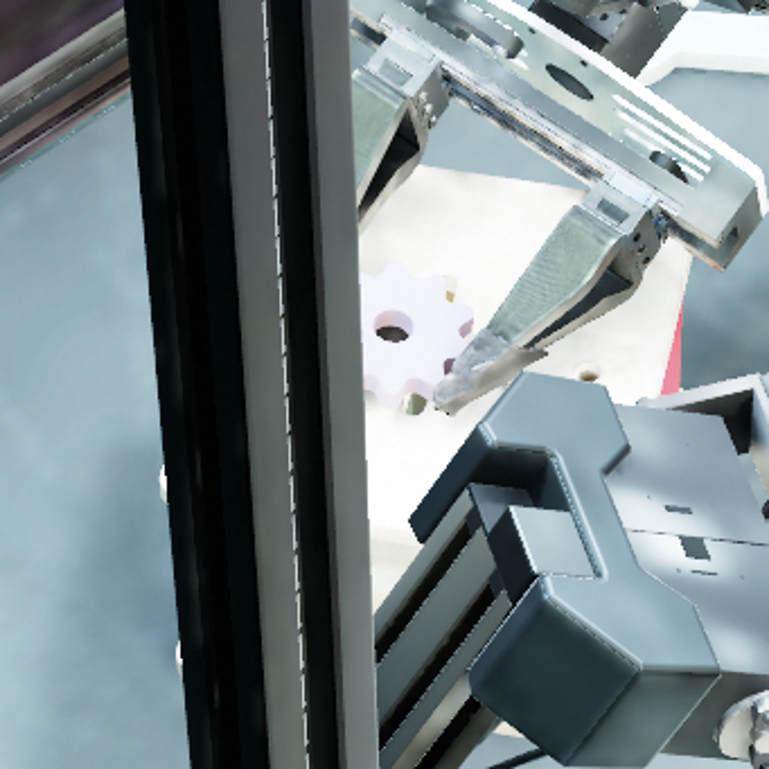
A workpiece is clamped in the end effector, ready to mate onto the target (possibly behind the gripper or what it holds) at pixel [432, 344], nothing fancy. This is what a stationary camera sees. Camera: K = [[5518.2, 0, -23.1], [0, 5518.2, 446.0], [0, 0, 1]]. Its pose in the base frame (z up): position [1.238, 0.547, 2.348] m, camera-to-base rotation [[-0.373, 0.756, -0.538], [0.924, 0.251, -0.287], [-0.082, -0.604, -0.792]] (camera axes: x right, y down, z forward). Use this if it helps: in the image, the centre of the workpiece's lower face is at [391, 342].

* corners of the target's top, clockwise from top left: [260, 139], [702, 204], [616, 564], [154, 489]
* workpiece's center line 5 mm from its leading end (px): [392, 332]
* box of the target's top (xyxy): [154, 139, 702, 564]
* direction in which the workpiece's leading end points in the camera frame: [-0.03, 0.58, 0.81]
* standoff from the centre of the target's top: 9.9 mm
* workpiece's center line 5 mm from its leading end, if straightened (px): [390, 332]
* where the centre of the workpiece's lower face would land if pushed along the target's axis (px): [391, 360]

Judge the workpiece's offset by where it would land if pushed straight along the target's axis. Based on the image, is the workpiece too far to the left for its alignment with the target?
Yes

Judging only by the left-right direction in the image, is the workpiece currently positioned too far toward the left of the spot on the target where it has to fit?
Yes

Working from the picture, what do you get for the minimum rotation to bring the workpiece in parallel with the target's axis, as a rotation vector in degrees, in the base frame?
[6, 1, 0]

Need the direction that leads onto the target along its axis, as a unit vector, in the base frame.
[0.00, 0.00, -1.00]

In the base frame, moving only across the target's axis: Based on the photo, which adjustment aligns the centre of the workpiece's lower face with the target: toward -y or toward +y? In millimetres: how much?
10.4 mm +y

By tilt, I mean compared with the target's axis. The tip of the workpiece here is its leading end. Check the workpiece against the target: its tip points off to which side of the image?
Left

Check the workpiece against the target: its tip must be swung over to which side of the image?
Right

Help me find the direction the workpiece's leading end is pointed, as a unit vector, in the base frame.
[0.01, -0.11, -0.99]

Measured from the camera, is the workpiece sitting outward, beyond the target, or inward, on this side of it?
Inward

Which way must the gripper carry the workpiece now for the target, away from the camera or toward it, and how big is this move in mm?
Away from the camera, 6.0 mm.
